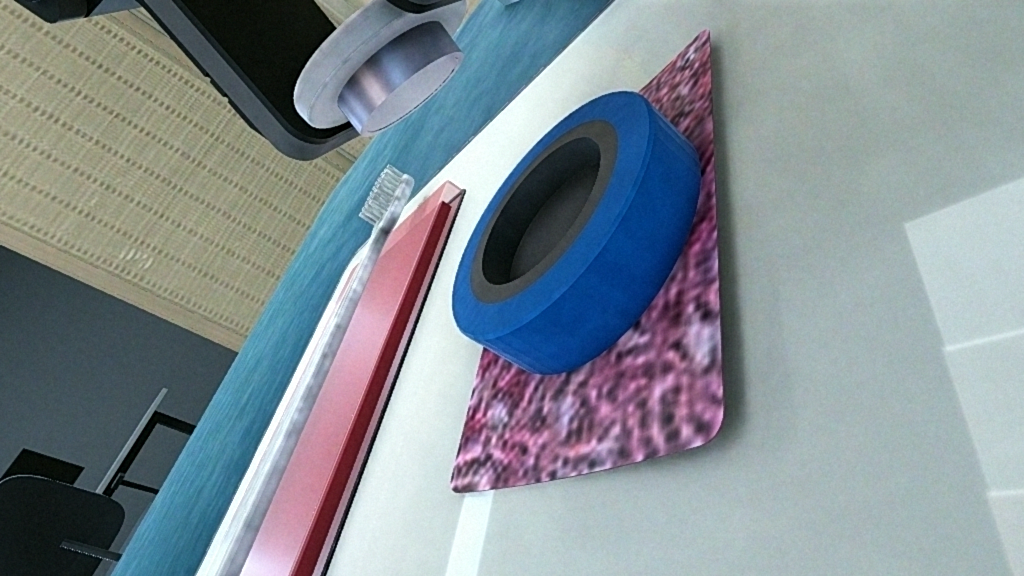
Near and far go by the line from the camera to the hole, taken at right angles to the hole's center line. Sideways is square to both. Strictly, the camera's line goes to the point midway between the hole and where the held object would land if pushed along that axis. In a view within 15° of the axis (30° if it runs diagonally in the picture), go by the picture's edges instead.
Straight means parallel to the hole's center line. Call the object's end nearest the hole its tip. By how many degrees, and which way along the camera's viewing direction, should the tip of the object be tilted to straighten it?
17° away from the camera
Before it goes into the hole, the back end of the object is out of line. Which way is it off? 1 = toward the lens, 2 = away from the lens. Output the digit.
2
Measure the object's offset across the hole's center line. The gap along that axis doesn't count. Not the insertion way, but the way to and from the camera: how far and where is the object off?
2.1 mm too close to the camera
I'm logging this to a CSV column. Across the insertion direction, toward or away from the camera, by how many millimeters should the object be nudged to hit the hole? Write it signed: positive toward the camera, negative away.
-2.1
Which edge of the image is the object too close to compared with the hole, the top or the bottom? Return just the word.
top
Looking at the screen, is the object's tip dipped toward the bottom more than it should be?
Yes
